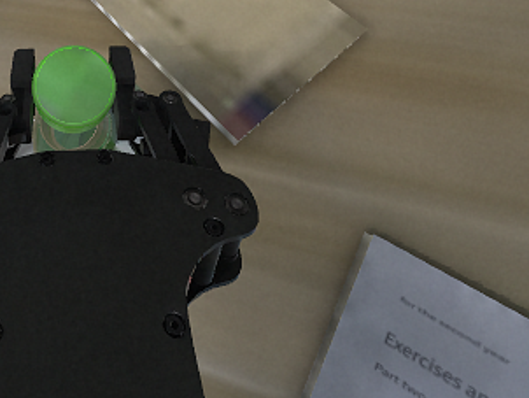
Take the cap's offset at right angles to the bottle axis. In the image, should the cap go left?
Yes

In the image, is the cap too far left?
No

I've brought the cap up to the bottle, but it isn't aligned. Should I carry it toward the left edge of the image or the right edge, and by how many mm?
The left edge, 2.6 mm

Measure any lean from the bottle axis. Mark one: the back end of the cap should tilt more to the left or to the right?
left

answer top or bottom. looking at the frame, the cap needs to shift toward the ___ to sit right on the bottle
bottom

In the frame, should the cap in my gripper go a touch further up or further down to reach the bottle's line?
down

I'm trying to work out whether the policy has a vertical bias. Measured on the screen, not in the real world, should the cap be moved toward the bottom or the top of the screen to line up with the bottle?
Bottom
